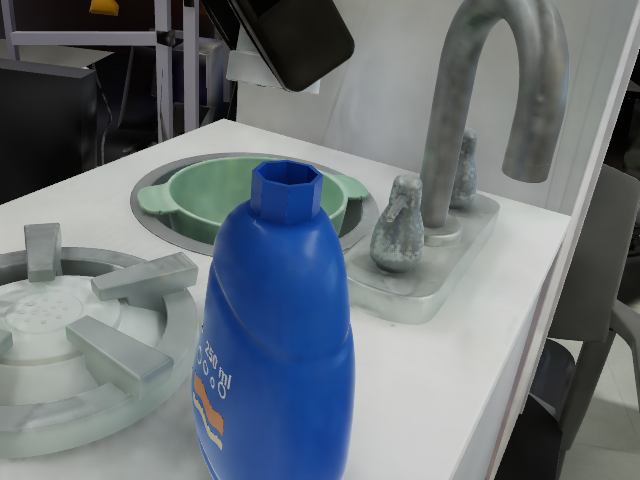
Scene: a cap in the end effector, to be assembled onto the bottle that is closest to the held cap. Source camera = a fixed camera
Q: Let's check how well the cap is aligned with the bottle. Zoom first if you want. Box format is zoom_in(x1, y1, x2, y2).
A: zoom_in(180, 40, 370, 230)
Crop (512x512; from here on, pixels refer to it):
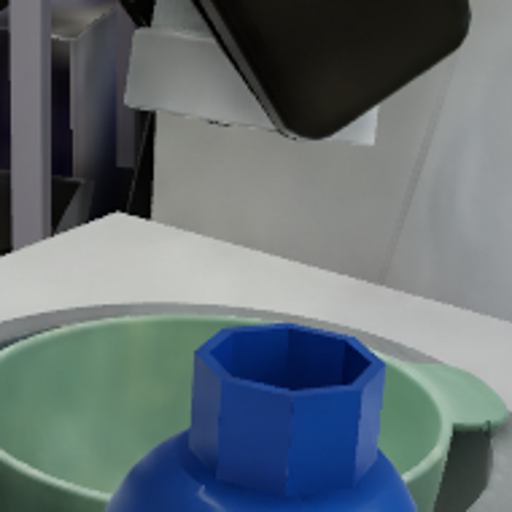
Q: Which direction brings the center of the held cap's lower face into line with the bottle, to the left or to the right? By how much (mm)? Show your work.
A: Leading end at [249, 128], bottle at [290, 357]
Gap along the axis ≈ 22.9 mm
Pushed straight on, it lands at [236, 341]
Its miss has a component of 55.9 px to the left
Scale that way ≈ 9.51 px/mm
Offset = 55.9 / 9.51 = 5.9 mm
=> 5.9 mm right
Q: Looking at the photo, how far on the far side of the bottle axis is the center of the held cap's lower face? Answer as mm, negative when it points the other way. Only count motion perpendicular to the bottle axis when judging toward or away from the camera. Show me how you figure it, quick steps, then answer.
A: Leading end at [249, 128], bottle at [290, 357]
Gap along the axis ≈ 22.9 mm
Pushed straight on, it lands at [236, 341]
Its miss has a component of 12.1 px further from the camera
Scale that way ≈ 3.58 px/mm
Offset = 12.1 / 3.58 = 3.4 mm
=> +3.4
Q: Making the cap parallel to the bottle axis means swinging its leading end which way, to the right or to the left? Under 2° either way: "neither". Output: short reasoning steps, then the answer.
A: Leading end at [249, 128]
10 mm back along its center line: [262, 26]
If it were straight, that would be at [255, 27]
The difference has a component of 6.7 px to the right
At about 10.21 px/mm, that's 6.7 / 10.21 = 0.7 mm
Its upper end leans asin(0.7 / 10) = 4° that way, so its leading end points to the left
=> right
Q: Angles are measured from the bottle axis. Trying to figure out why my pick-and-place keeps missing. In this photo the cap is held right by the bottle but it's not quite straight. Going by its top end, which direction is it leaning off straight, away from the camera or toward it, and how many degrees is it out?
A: Away from the camera, 16°
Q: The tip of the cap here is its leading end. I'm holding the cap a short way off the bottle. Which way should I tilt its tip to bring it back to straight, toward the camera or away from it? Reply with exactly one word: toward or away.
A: away
